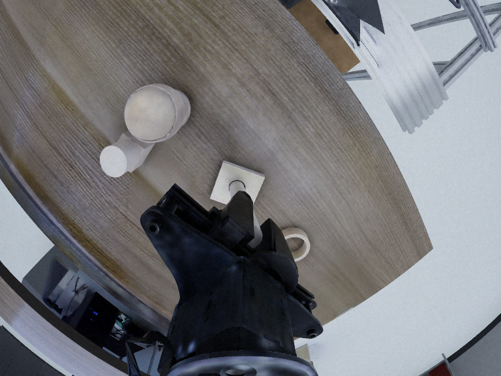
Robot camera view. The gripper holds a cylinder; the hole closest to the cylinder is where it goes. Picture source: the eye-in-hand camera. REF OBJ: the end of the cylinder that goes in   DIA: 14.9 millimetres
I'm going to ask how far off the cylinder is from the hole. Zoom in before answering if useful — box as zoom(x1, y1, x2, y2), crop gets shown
zoom(180, 120, 280, 220)
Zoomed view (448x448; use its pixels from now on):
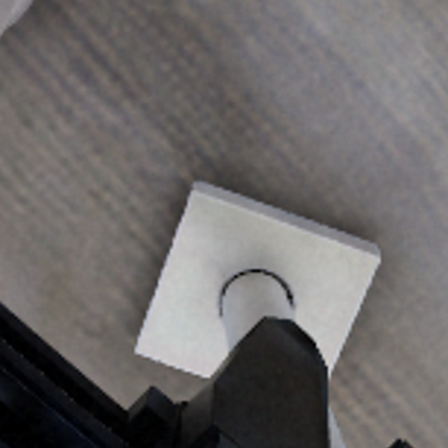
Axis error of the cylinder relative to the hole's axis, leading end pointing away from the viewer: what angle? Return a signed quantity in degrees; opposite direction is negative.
9
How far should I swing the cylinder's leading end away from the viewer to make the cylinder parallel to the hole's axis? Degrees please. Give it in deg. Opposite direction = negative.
-9
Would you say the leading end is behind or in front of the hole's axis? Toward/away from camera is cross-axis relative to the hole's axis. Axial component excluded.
In front
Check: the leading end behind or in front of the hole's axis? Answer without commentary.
In front
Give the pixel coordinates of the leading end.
(254, 304)
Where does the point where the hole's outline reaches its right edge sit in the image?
(293, 309)
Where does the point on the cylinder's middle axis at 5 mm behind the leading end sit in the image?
(256, 309)
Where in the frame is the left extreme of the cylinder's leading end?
(222, 301)
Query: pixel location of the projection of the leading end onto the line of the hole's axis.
(255, 311)
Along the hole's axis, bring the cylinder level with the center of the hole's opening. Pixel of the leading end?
(255, 298)
